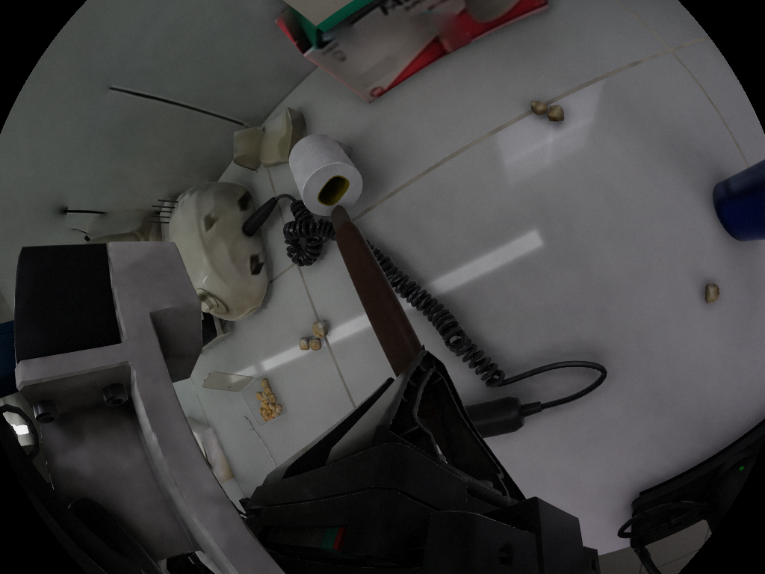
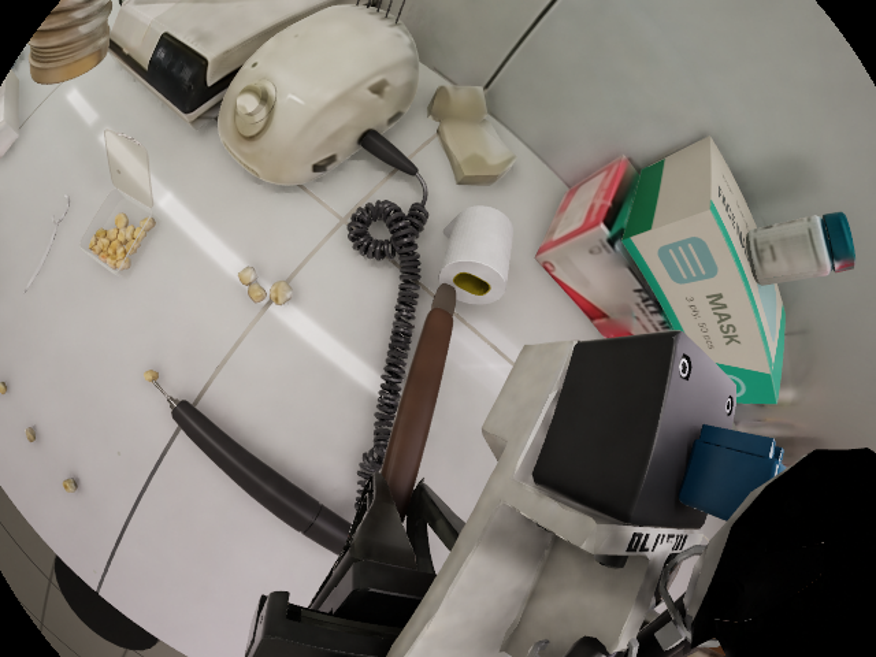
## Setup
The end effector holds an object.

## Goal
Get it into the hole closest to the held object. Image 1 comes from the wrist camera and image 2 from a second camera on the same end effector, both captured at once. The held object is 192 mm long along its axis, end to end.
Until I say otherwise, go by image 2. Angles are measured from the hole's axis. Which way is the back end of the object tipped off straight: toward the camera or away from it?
The back end is tipped toward the camera.
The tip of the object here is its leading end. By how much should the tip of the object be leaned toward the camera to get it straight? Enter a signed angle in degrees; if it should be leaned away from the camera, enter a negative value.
1.5°
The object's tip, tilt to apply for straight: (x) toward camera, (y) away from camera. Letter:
x
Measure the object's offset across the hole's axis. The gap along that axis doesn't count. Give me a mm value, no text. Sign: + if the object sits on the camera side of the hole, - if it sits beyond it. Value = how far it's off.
-5.0
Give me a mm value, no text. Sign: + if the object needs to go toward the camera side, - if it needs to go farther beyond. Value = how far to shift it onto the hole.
5.0
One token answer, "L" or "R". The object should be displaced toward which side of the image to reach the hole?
R
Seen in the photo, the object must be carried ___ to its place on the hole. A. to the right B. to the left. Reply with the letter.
A
